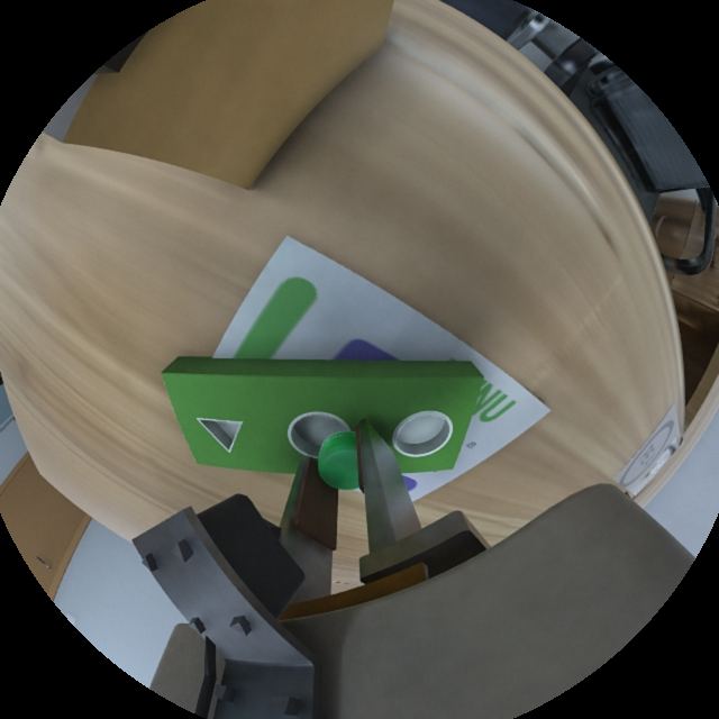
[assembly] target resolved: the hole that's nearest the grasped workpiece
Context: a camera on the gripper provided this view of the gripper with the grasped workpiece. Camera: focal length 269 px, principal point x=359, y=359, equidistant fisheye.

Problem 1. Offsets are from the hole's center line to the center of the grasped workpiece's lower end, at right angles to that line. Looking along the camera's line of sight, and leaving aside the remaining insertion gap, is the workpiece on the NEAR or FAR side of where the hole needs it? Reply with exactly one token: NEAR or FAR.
FAR

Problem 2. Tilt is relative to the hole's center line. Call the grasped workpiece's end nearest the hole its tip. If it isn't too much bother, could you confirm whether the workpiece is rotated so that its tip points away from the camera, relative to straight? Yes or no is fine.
Yes

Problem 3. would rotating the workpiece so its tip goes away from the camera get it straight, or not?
no

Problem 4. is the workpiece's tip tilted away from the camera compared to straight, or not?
yes

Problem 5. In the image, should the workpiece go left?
Yes

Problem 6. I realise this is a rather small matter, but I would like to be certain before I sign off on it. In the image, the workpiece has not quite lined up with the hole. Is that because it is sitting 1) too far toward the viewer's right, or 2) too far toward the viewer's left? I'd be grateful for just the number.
1
